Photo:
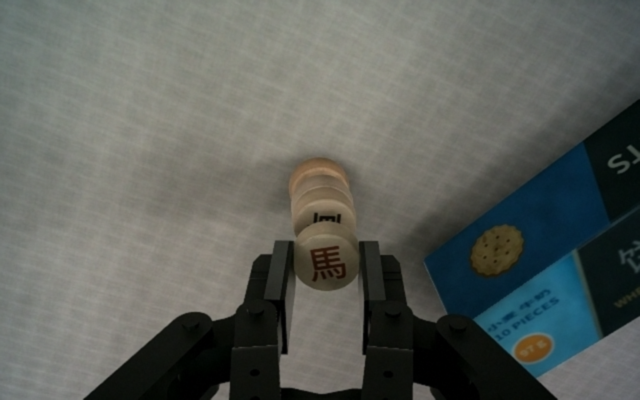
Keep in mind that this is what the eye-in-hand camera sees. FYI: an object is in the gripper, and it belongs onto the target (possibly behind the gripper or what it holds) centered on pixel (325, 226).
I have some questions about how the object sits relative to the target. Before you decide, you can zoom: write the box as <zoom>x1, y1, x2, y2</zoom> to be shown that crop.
<zoom>250, 170, 390, 310</zoom>
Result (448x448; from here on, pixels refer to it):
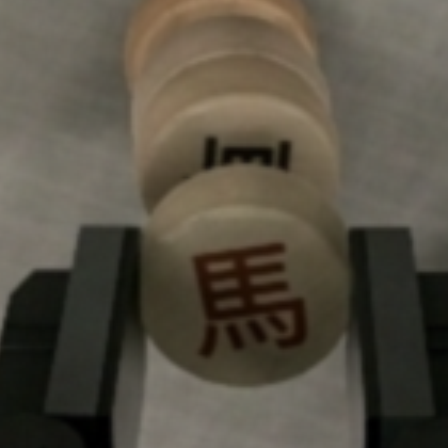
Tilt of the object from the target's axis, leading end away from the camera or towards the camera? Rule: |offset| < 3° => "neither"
away
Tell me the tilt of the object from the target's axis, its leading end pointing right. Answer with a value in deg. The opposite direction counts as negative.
5
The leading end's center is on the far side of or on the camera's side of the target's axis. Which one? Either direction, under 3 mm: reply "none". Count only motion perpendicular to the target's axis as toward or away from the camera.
none
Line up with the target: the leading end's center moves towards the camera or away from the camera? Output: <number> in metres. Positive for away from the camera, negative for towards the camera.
-0.0023
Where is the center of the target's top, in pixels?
(240, 182)
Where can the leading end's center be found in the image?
(246, 251)
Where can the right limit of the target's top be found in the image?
(341, 166)
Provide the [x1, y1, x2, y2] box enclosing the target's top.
[139, 95, 340, 263]
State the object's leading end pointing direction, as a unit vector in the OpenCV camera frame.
[0.02, -0.47, 0.88]
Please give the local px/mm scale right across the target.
8.3
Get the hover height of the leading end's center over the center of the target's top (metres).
0.0110
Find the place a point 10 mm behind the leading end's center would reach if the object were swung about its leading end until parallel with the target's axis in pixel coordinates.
(254, 303)
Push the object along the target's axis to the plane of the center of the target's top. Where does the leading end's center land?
(238, 198)
